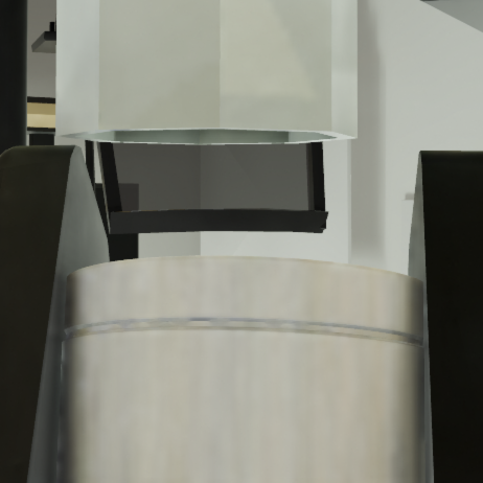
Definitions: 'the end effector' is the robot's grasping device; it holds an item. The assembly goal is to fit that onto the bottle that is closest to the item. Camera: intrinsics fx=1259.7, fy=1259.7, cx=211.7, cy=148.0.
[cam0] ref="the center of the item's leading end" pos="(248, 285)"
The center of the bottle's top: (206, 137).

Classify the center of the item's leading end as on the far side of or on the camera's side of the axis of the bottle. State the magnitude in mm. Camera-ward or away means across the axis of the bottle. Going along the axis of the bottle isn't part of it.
camera's side, 1 mm

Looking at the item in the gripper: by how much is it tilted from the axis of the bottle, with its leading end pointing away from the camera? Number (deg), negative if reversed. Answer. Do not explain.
+13

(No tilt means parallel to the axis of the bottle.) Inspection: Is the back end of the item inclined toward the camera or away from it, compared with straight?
The back end is inclined 13° toward the camera.

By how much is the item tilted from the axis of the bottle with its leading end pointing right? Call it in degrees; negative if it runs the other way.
+1

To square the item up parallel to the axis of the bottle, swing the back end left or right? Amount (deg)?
right, 1°

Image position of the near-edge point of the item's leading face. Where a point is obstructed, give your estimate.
(253, 250)

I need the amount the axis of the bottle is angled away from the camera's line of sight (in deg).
87°

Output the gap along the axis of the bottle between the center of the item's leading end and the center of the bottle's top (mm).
12 mm
